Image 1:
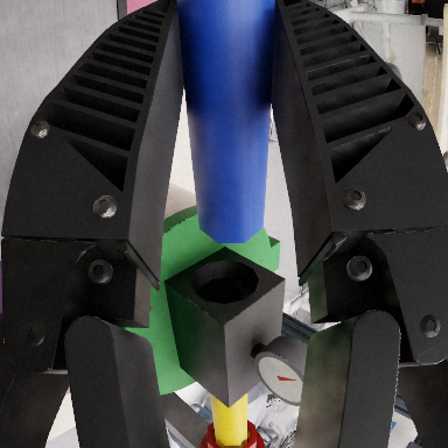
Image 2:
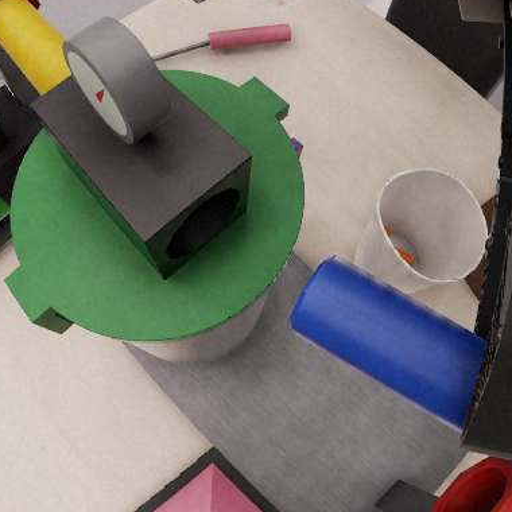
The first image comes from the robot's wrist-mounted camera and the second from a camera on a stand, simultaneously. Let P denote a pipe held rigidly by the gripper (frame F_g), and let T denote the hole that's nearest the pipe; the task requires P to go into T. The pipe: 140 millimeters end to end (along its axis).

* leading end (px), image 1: [231, 221]
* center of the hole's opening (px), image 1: [224, 280]
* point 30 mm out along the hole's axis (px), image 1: [222, 221]
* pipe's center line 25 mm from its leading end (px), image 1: [229, 166]
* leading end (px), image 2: [310, 291]
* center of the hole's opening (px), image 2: [203, 224]
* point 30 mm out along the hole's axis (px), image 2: [272, 295]
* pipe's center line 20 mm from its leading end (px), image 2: [375, 329]
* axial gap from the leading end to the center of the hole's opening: 37.1 mm
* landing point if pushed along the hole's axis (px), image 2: [216, 197]
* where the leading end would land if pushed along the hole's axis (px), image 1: [233, 298]
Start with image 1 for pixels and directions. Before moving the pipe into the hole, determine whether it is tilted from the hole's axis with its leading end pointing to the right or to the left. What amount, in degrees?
0°
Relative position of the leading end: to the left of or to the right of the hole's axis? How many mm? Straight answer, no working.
3.4 mm right
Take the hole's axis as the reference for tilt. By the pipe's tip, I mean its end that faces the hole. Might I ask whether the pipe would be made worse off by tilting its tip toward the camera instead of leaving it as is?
No
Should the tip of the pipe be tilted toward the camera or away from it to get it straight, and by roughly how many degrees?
Toward the camera, 16°
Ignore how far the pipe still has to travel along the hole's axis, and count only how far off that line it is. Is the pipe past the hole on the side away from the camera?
No
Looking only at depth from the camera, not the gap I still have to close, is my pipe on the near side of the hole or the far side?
It's on the near side.
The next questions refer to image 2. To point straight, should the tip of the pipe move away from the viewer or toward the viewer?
toward
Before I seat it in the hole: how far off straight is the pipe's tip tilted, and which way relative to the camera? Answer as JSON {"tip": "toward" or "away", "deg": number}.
{"tip": "away", "deg": 8}
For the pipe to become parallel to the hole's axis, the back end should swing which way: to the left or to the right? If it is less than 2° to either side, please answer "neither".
left
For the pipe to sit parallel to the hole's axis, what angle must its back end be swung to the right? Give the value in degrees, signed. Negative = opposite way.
-14
